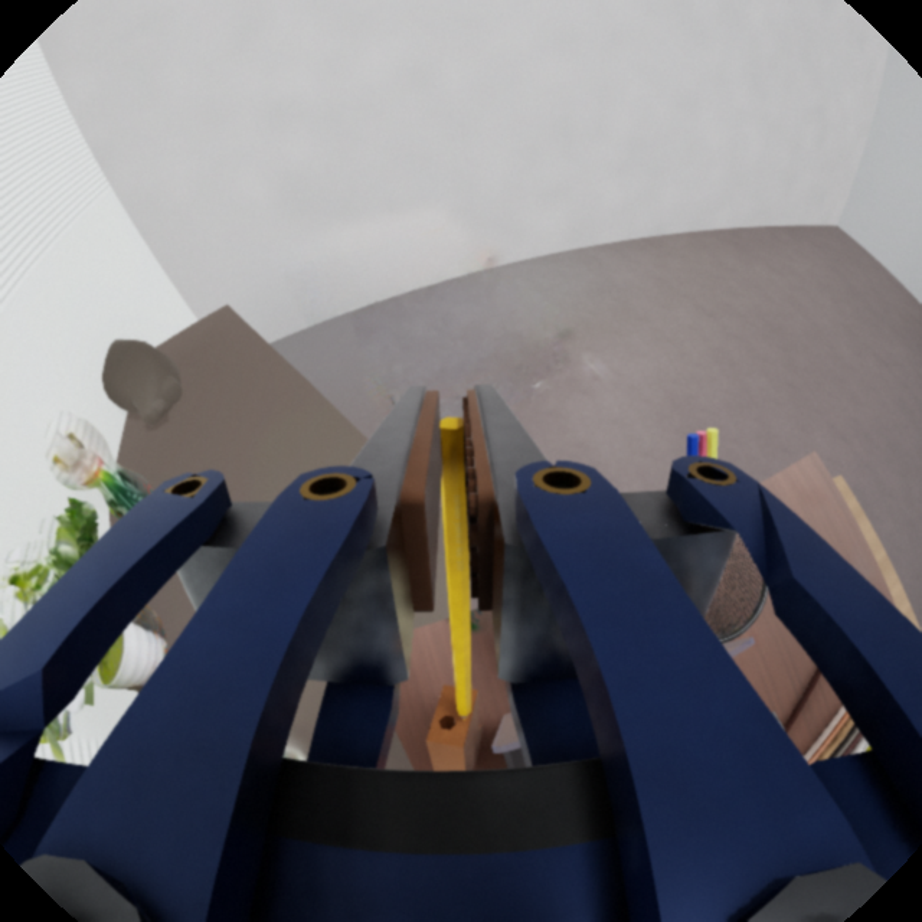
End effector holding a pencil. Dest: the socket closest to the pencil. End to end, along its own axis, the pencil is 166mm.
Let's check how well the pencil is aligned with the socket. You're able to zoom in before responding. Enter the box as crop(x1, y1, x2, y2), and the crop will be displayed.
crop(400, 650, 550, 800)
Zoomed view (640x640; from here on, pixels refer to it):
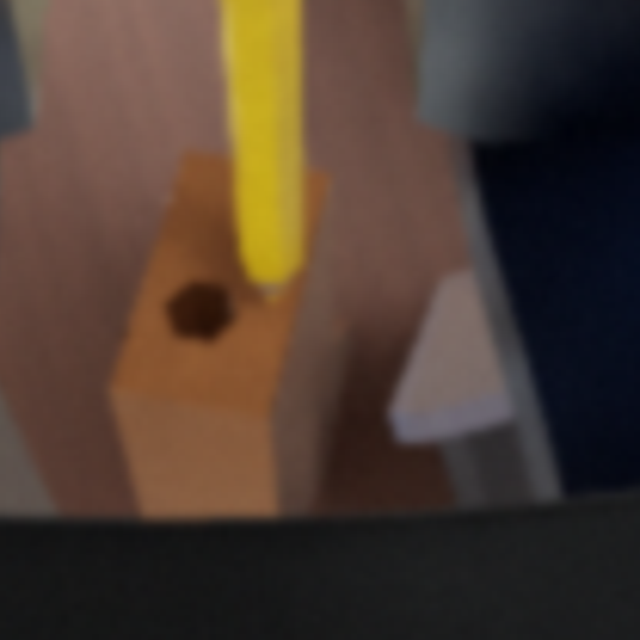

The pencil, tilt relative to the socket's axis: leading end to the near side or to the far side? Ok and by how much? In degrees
Far side, 4°
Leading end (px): (274, 297)
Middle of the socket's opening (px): (201, 311)
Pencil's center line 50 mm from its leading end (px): (264, 104)
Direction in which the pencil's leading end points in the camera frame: [0.03, 0.86, 0.51]
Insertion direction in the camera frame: [0.04, 0.90, 0.44]
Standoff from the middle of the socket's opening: 0.21 cm
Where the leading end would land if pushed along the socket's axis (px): (274, 304)
